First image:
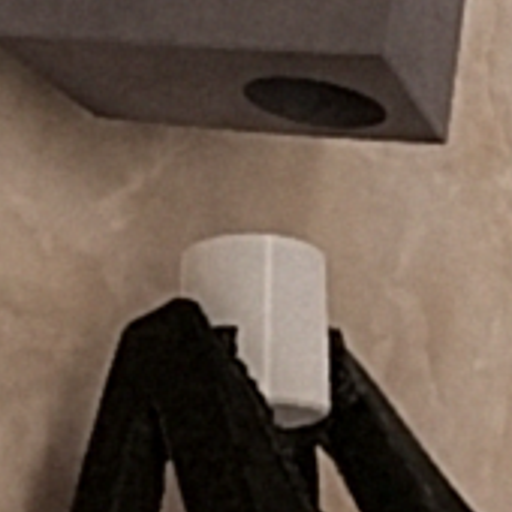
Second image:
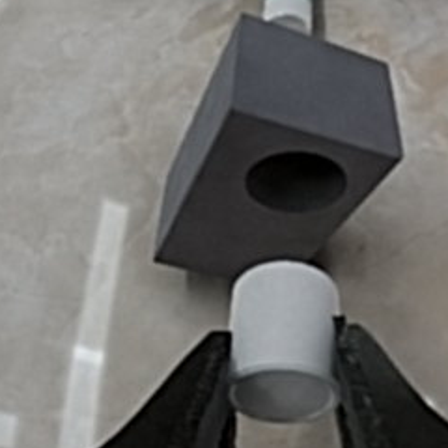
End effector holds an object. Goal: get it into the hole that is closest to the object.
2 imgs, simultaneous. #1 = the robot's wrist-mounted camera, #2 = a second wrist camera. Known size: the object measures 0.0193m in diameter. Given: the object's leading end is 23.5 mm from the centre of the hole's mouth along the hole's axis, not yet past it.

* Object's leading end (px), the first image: (253, 261)
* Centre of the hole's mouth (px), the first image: (314, 104)
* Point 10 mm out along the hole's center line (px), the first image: (301, 171)
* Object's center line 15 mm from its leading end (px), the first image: (254, 365)
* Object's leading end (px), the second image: (285, 298)
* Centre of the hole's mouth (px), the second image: (296, 184)
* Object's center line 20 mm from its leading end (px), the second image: (282, 388)
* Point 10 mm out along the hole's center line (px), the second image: (296, 225)
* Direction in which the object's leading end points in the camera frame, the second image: [0.02, -0.48, 0.88]
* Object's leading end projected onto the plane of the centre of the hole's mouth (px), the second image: (286, 196)
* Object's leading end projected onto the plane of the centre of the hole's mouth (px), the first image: (284, 102)

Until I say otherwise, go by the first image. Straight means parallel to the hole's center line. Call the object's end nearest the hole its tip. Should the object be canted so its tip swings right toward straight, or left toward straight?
Right

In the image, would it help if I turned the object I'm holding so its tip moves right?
Yes

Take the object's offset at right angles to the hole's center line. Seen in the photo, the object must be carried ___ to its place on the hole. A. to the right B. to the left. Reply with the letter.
A

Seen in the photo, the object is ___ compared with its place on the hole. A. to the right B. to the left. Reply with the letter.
B

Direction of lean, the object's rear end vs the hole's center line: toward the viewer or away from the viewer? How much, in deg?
Toward, 12.7°

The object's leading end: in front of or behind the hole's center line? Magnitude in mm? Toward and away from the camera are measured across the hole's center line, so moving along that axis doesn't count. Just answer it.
Behind, 2 mm

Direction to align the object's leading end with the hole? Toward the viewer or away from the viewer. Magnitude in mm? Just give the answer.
Toward, 2 mm

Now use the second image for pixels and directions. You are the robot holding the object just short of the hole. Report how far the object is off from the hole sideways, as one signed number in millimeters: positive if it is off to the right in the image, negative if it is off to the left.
-2 mm

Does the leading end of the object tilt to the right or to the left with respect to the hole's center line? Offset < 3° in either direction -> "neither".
neither
